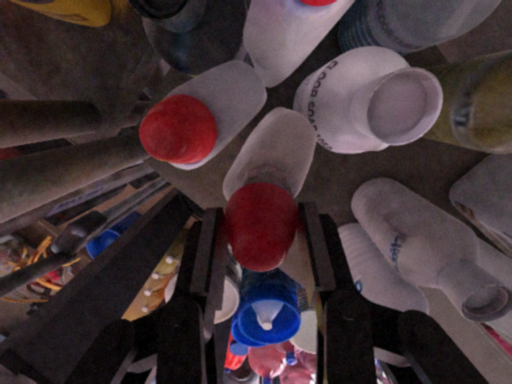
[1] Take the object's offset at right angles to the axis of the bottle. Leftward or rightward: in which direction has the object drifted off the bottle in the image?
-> Leftward

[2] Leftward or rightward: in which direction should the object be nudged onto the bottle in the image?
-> Rightward

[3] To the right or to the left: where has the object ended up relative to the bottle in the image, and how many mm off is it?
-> To the left, 1.6 mm

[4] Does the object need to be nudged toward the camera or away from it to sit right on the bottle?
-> Toward it

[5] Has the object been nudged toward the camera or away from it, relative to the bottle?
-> Away from it
